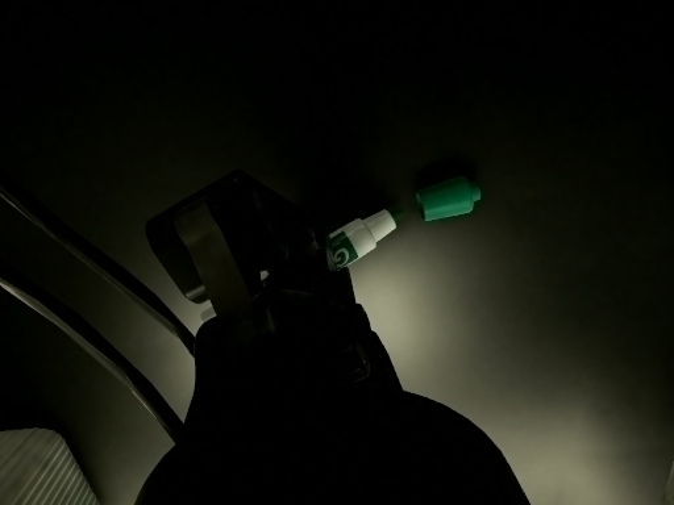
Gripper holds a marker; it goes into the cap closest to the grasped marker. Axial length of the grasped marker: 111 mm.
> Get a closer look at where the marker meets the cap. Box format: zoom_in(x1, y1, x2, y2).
zoom_in(300, 170, 440, 310)
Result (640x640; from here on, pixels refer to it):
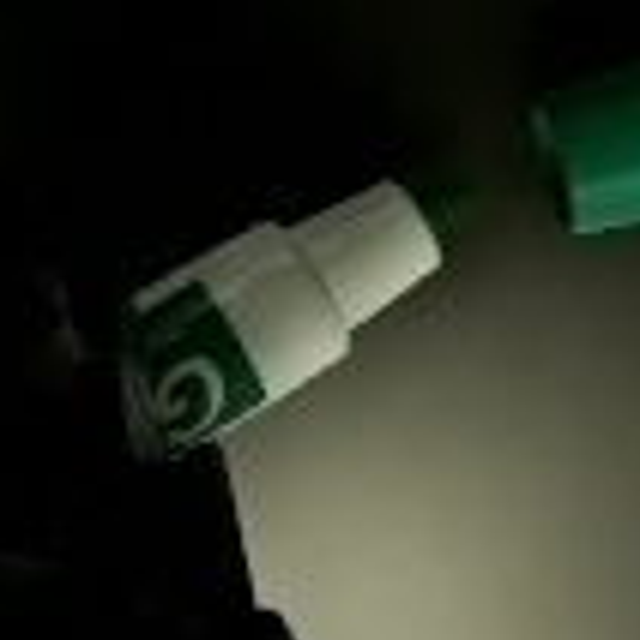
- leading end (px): (467, 189)
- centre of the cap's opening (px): (551, 167)
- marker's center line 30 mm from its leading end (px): (237, 328)
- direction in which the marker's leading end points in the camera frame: [0.85, -0.52, 0.07]
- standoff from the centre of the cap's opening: 9 mm
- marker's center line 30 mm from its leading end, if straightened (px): (205, 259)
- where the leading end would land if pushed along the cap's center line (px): (549, 168)
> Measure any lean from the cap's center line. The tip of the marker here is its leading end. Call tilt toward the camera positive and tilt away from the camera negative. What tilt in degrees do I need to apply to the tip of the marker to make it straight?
+10°
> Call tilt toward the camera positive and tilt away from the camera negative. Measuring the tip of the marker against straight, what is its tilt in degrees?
-10°
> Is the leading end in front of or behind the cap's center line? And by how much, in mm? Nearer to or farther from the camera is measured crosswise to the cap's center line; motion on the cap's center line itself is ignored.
Hard to tell from this view: somewhere between 5 mm in front and 13 mm behind. I'd look again from closer, or from another side.
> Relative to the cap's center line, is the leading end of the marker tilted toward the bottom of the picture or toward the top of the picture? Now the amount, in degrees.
up, 16°
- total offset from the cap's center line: 2 mm
